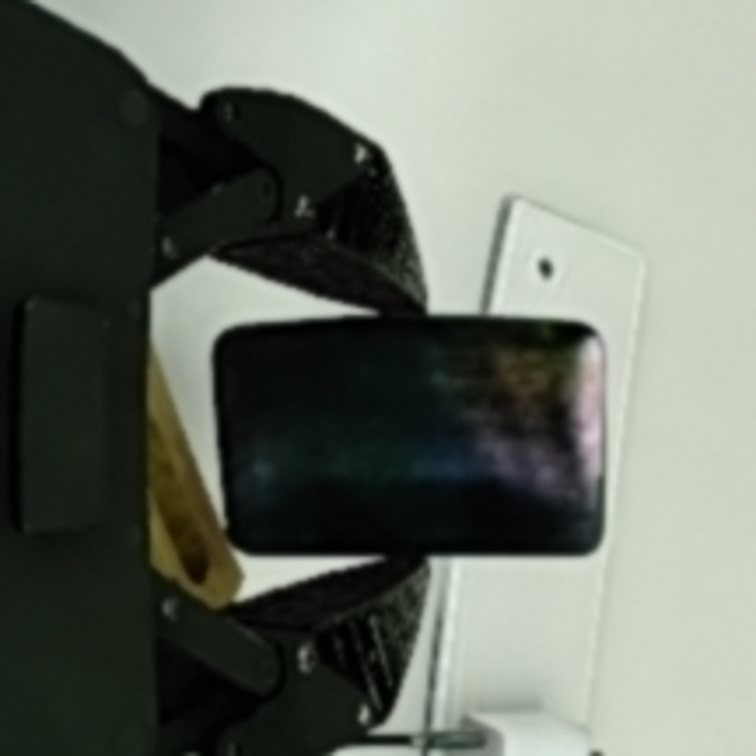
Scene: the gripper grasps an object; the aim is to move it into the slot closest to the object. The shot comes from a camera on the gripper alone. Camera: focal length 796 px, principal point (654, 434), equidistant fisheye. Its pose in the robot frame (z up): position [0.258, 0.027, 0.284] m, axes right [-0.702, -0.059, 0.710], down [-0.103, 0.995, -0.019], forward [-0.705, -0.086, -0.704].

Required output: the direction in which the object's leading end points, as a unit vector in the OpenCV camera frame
[-0.99, 0.00, -0.13]

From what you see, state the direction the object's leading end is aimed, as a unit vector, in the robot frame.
[0.79, 0.07, -0.61]

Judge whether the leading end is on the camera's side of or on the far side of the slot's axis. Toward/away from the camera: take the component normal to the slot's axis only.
far side

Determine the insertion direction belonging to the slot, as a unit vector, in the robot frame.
[0.79, 0.42, -0.45]

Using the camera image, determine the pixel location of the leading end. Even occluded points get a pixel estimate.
(220, 437)

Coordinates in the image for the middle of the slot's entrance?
(154, 459)

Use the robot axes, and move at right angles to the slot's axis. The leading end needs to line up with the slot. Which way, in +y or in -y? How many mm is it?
+y, 1.1 mm

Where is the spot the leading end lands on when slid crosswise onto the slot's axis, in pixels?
(206, 438)

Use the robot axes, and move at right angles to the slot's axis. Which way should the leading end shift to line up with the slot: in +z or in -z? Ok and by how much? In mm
Can't tell exactly from this view: somewhere between 7.0 mm +z and 21.0 mm +z. I'd look again from closer, or from another side.

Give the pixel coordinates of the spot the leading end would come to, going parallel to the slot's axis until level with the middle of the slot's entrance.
(172, 457)

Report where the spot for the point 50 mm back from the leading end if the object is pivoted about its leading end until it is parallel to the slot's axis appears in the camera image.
(389, 373)

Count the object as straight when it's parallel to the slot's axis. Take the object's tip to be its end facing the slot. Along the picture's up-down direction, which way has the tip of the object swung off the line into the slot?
Upward

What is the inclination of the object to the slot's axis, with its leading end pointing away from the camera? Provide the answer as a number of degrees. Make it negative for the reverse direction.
12

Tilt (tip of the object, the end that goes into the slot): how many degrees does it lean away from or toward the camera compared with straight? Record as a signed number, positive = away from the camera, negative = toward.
12°
